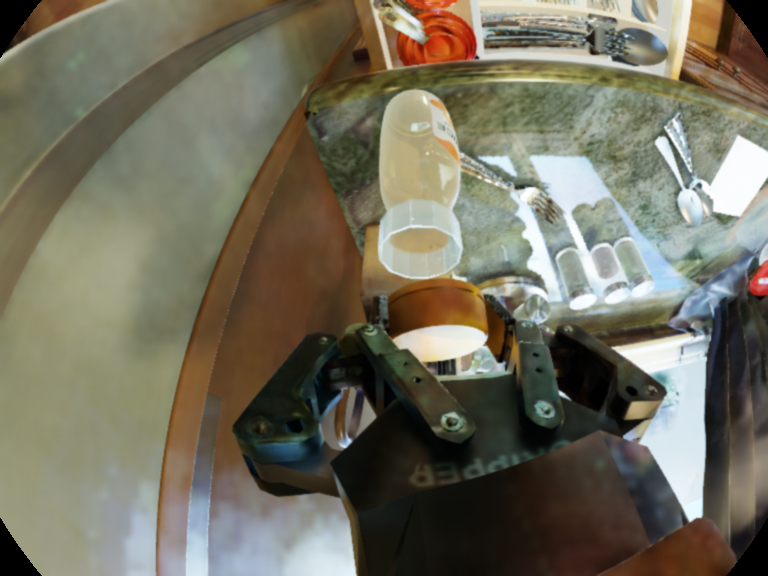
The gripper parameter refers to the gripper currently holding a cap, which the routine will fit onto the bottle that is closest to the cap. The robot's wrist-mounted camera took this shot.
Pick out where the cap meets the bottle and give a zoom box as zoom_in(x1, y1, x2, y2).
zoom_in(350, 170, 550, 370)
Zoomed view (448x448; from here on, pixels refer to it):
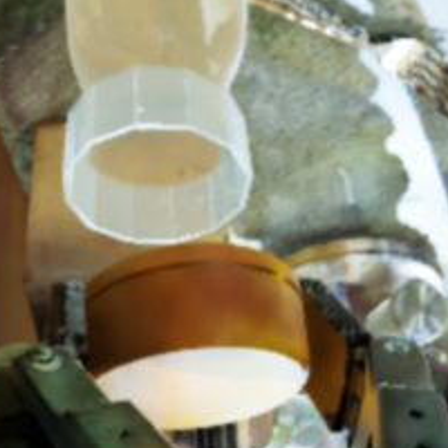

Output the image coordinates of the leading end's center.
[188, 302]

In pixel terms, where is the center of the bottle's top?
[157, 190]

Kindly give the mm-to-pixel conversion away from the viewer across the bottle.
2.5

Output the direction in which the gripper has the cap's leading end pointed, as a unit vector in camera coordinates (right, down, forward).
[-0.01, -0.84, 0.54]

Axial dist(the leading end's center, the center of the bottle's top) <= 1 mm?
No

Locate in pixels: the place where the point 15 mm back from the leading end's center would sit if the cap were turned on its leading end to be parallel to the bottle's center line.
[190, 359]

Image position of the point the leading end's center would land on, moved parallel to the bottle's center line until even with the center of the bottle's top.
[183, 213]

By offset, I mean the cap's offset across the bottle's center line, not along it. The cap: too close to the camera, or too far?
Too far

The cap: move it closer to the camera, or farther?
Closer

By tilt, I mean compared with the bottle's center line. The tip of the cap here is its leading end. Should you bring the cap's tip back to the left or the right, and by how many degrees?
The right, 3°

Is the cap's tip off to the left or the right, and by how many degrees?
The left, 3°

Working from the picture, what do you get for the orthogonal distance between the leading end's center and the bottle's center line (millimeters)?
12
